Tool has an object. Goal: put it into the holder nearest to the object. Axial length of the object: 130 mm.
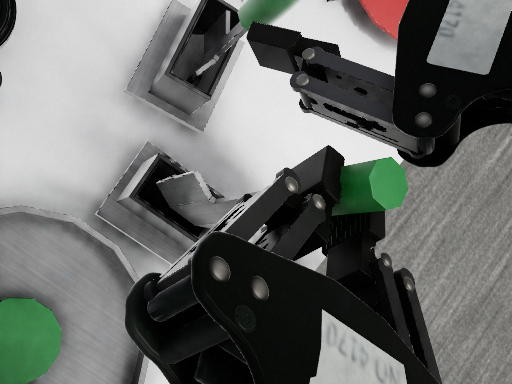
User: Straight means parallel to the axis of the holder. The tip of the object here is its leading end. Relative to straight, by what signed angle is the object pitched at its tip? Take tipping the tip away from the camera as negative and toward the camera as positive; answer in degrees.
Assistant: +10°

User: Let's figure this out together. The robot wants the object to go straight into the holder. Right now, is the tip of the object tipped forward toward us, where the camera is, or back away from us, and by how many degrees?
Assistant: Forward toward us, 10 degrees.

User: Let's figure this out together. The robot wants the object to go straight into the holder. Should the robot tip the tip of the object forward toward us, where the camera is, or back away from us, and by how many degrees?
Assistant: Back away from us, 10 degrees.
